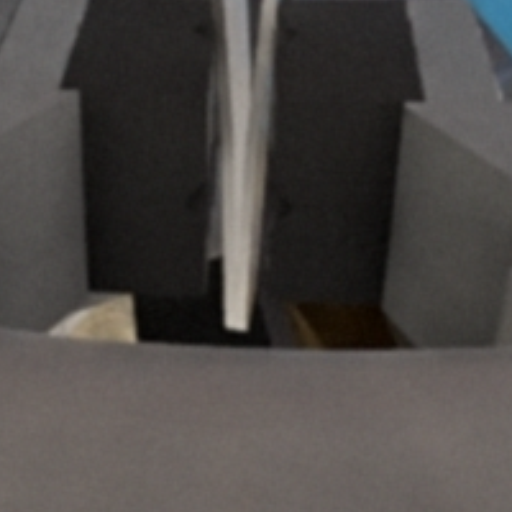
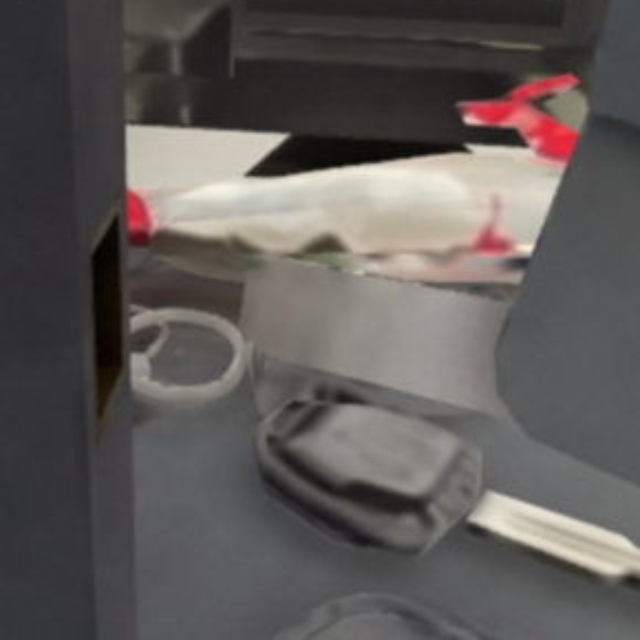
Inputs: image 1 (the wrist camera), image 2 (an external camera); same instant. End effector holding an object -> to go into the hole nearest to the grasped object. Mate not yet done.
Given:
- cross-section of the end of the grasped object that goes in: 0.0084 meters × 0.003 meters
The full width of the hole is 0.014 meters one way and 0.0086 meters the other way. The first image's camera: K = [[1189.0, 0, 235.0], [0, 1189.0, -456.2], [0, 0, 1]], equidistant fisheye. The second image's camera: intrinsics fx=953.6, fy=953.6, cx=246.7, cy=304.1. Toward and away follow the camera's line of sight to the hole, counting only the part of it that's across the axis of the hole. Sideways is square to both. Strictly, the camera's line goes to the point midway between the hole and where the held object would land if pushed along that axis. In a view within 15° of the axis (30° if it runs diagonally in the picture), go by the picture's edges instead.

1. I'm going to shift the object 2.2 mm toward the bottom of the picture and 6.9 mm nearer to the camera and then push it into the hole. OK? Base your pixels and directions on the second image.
No. Tilt the object's back end 7.7° toward the top of the picture and 21.8° further from the camera, pivoting on its leading end. Roll it 20.6° anticlockwise, as seen from its back end. Then make that move, and push it straight in.
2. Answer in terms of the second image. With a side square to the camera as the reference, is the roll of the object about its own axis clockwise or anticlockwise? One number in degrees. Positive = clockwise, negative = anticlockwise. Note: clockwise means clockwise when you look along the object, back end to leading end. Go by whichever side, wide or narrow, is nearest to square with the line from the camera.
-8.1
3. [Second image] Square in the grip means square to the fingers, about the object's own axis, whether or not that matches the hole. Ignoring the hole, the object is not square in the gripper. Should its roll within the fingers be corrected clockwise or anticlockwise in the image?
Anticlockwise
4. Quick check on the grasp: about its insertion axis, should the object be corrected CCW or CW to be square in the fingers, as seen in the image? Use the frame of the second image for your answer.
CCW
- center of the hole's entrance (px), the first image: [348, 339]
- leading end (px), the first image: [241, 308]
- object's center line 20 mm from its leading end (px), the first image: [245, 177]
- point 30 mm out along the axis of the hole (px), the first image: [232, 171]
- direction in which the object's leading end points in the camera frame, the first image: [-0.01, 0.95, 0.31]
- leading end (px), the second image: [247, 300]
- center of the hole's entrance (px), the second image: [108, 316]
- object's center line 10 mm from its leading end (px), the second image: [359, 325]
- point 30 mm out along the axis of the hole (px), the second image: [504, 347]
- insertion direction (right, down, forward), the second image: [-0.99, -0.08, 0.07]
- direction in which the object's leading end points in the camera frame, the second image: [-0.88, -0.20, 0.43]
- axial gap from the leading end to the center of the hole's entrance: 10.1 mm
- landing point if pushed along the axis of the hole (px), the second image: [128, 291]
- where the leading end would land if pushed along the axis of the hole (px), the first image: [279, 356]
